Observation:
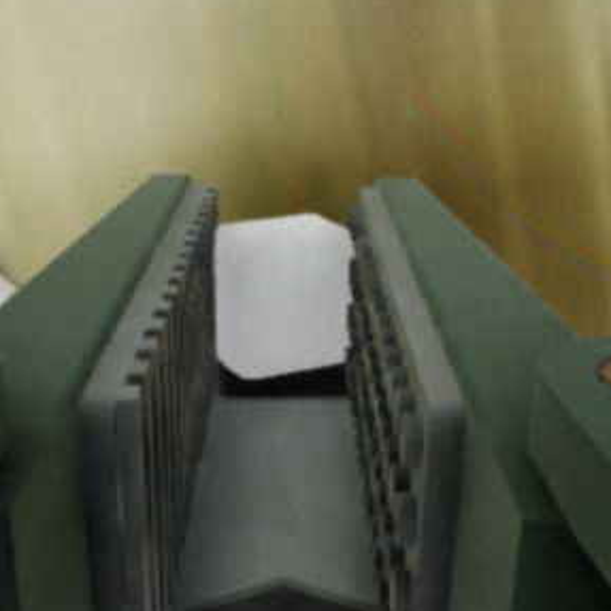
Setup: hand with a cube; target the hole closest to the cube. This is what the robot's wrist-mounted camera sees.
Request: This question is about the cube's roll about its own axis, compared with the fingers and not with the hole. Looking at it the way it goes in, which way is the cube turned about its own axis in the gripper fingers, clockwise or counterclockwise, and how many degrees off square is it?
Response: 24° counterclockwise

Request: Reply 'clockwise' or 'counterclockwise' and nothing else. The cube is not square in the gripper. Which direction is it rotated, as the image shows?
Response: counterclockwise

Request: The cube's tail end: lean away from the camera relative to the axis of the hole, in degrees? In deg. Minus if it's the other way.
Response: 0

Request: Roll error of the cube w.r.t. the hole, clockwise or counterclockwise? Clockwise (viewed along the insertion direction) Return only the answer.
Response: Counterclockwise

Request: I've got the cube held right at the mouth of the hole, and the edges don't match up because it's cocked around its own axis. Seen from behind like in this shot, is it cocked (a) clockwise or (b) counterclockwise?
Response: b

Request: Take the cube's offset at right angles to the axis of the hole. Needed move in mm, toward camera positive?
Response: -3.2 mm

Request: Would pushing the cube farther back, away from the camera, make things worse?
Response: No

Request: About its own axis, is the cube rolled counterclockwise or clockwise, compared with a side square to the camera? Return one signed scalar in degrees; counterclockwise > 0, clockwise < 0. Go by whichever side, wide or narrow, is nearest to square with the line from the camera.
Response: 23
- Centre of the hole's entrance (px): (287, 373)
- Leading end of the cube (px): (281, 360)
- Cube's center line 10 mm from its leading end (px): (279, 279)
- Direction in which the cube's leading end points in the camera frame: [0.04, 0.91, 0.42]
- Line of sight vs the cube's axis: 69°
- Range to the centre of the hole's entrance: 12.6 cm
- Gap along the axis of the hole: 3.0 mm
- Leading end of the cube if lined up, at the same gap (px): (287, 350)
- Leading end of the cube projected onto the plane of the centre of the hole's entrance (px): (282, 383)
